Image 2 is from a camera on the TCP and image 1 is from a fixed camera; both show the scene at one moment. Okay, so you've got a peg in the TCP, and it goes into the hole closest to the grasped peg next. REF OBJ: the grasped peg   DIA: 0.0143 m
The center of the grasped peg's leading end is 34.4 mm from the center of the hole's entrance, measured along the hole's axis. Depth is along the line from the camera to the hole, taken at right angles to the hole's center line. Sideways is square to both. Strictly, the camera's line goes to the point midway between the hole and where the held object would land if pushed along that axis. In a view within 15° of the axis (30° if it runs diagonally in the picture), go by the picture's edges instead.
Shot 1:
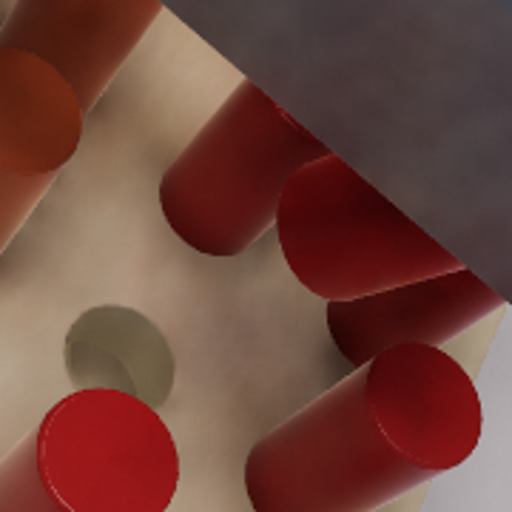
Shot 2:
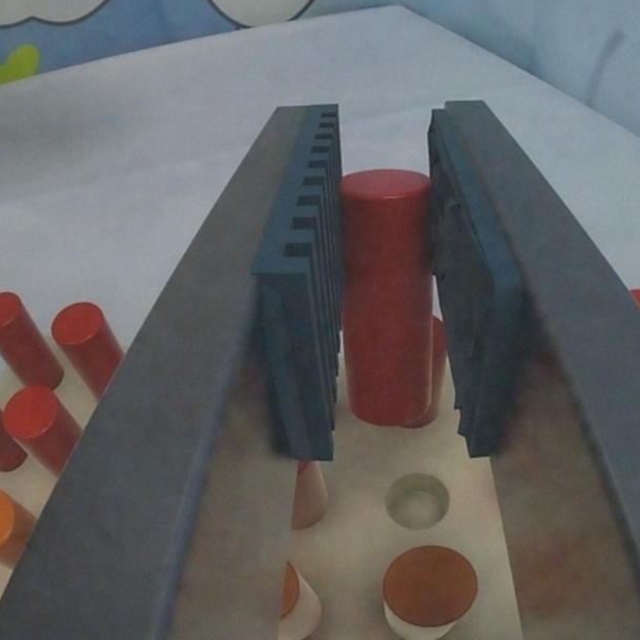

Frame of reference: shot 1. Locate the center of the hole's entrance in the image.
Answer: [121, 359]
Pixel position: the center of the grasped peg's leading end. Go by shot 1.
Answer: [325, 233]
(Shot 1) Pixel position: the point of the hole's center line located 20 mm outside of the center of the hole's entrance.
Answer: [191, 291]
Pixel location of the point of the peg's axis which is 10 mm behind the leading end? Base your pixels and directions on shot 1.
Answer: [398, 209]
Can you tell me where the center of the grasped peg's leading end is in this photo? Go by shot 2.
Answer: [389, 400]
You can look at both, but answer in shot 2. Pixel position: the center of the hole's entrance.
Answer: [417, 500]
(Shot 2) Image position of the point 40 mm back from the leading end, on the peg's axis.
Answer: [383, 182]
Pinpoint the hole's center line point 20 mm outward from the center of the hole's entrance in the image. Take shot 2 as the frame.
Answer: [420, 465]
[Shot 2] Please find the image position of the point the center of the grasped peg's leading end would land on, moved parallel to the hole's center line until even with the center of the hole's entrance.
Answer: [390, 475]
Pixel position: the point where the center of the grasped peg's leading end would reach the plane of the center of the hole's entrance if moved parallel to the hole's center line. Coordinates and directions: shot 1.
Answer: [187, 356]
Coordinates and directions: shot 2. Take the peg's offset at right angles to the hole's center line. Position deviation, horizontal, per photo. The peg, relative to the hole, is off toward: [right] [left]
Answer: Left
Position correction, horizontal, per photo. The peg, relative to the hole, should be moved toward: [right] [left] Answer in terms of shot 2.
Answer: Right
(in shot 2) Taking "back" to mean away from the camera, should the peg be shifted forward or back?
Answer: forward
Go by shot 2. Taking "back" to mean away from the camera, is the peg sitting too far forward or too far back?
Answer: too far back
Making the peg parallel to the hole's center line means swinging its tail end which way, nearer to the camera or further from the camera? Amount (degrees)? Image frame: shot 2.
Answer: nearer, 18°
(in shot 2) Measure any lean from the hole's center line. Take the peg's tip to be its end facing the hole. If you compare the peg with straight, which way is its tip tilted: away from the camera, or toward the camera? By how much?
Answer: Toward the camera, 18 degrees
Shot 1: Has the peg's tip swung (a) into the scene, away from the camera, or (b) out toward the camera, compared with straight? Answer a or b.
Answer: b
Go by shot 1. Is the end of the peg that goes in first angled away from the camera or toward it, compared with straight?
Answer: toward
